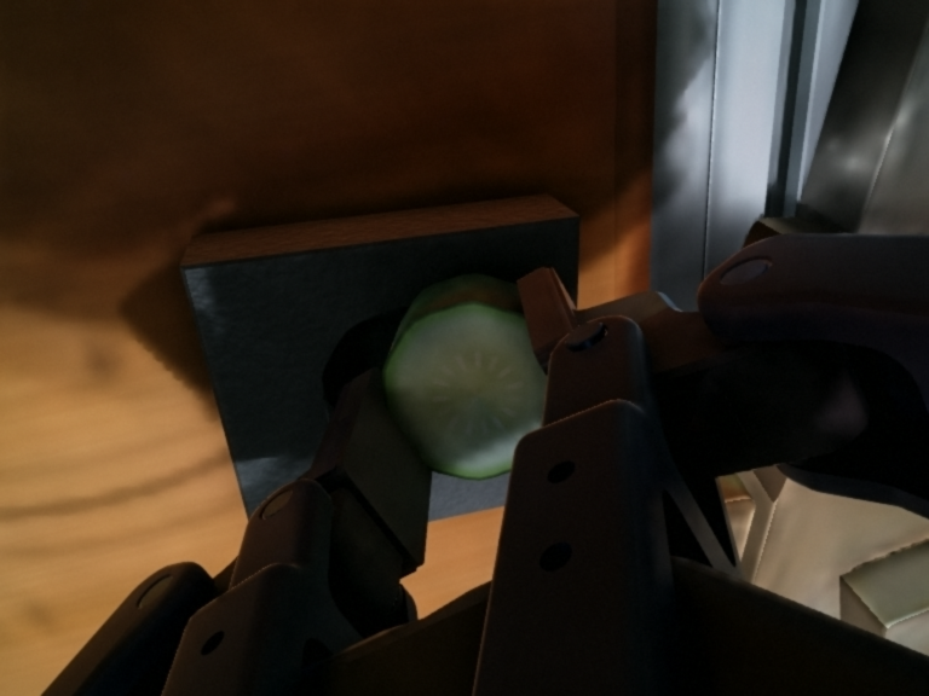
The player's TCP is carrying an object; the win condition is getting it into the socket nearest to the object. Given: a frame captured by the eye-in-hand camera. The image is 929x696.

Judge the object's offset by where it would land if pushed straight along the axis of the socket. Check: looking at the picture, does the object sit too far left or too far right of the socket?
Too far right
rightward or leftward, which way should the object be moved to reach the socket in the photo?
leftward
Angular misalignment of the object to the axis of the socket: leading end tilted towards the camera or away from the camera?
away
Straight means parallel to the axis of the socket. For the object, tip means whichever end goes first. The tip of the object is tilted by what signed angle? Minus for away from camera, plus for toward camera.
-12°
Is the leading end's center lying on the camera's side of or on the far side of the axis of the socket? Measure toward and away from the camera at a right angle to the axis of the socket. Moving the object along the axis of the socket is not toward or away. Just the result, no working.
camera's side
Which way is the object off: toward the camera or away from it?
Toward the camera, 4.9 mm.
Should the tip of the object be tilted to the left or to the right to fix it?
The tip should be tilted to the left.
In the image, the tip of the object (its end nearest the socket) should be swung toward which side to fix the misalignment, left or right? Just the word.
left
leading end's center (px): (477, 356)
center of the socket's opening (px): (411, 389)
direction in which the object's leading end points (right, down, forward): [0.03, -0.35, 0.94]
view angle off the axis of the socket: 32 deg
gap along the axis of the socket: 6.7 mm
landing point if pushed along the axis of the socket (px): (470, 342)
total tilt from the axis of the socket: 17 deg
